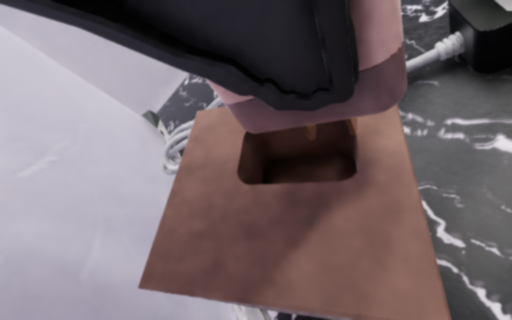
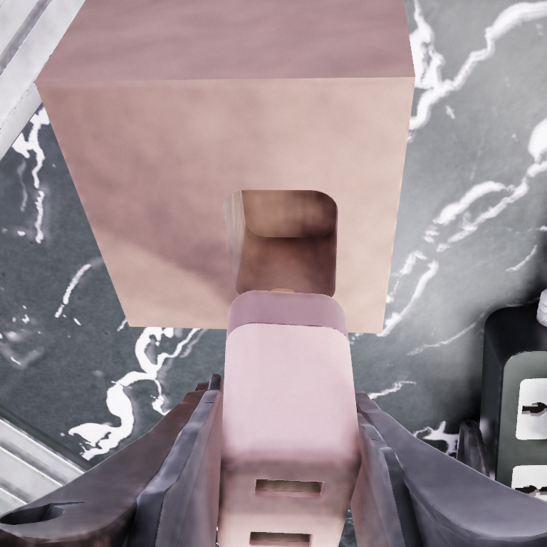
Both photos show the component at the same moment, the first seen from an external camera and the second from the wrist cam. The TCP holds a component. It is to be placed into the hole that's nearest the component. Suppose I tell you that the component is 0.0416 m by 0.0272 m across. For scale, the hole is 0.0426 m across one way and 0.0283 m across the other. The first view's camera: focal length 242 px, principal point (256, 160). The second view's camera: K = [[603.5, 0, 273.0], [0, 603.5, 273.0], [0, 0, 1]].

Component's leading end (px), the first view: (333, 132)
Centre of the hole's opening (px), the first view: (294, 148)
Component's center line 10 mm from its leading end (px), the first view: (324, 109)
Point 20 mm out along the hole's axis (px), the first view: (280, 110)
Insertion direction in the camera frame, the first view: [0.33, 0.53, 0.78]
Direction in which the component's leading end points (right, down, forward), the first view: [0.49, 0.58, 0.66]
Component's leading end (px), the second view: (280, 308)
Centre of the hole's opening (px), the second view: (282, 252)
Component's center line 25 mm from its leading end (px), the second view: (281, 376)
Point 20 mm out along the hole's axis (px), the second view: (277, 312)
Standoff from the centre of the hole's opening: 8 mm
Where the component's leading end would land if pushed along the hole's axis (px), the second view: (282, 287)
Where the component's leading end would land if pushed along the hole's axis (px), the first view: (335, 146)

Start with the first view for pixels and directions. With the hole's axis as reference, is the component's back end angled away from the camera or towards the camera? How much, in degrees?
7° away

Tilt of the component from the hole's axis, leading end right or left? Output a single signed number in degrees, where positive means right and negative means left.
9

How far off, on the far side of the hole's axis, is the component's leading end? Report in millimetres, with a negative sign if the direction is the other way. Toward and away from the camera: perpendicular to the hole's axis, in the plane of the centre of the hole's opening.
-3

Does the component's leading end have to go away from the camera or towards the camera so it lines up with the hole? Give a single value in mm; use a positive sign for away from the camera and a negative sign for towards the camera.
3

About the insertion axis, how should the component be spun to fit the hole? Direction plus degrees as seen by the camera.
CCW 7°

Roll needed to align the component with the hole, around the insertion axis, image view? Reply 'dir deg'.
ccw 7
